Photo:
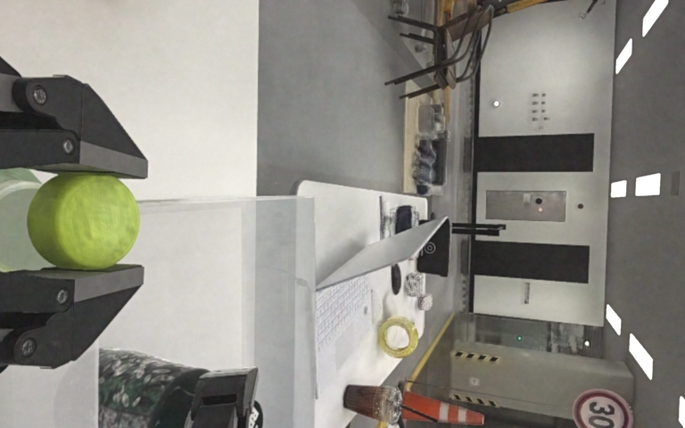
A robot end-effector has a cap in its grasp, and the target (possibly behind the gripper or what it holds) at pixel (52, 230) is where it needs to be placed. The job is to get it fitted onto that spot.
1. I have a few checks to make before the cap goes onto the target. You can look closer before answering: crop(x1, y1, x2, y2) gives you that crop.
crop(0, 140, 190, 330)
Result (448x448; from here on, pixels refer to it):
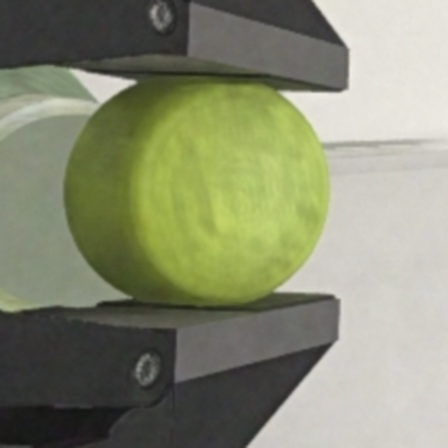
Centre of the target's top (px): (123,214)
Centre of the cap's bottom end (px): (182,190)
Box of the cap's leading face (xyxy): [62, 75, 281, 305]
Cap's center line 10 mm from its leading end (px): (233,190)
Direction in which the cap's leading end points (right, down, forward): [-0.91, 0.00, 0.41]
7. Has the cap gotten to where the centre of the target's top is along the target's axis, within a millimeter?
No
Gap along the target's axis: 4.0 mm
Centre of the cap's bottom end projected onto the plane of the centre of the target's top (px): (161,189)
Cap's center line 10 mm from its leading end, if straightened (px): (237,192)
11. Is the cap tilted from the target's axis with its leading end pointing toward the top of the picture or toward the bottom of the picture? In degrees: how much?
Down, 1°
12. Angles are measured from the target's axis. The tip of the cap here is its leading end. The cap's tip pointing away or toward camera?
away
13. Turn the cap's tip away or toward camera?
toward
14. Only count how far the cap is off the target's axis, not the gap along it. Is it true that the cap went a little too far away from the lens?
Yes
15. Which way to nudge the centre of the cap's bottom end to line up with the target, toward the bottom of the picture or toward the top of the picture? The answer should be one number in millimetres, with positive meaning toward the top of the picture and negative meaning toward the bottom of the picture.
-3.6
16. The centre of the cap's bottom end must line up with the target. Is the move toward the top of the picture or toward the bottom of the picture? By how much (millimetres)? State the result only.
Down, 3.6 mm
